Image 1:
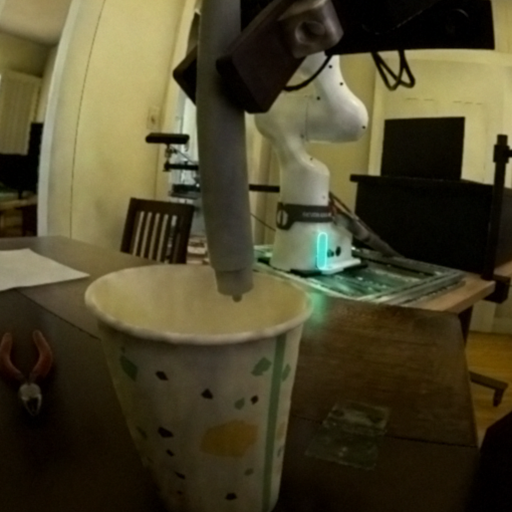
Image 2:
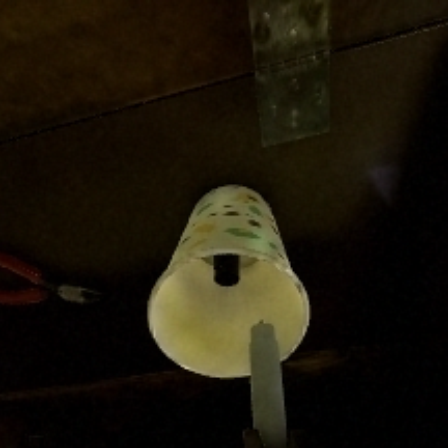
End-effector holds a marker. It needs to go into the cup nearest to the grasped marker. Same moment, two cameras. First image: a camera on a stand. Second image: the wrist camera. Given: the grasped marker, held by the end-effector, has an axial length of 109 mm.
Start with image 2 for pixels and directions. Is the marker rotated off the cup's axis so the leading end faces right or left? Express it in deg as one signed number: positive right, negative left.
-1
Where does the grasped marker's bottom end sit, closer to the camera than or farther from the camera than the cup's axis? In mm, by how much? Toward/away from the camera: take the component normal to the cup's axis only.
closer, 1.9 mm
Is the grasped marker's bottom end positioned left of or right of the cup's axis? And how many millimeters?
right, 18.3 mm
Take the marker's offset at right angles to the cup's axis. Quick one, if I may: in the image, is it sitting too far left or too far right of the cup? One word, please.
right
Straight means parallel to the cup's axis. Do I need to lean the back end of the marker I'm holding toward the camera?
Yes.
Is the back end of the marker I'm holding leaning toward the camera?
No.
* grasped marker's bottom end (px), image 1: (237, 301)
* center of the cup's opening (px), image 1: (199, 291)
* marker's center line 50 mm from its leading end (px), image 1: (222, 162)
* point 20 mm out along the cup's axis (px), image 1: (199, 240)
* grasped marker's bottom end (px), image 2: (261, 320)
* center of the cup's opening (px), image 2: (228, 324)
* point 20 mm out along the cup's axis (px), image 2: (228, 349)
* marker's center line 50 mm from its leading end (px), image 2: (267, 404)
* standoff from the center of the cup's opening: 0.1 mm
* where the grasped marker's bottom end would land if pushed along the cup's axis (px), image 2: (261, 320)
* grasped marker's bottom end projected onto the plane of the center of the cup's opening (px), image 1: (237, 302)
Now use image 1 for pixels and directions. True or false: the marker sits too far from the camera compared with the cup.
False
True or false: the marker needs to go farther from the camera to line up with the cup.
True
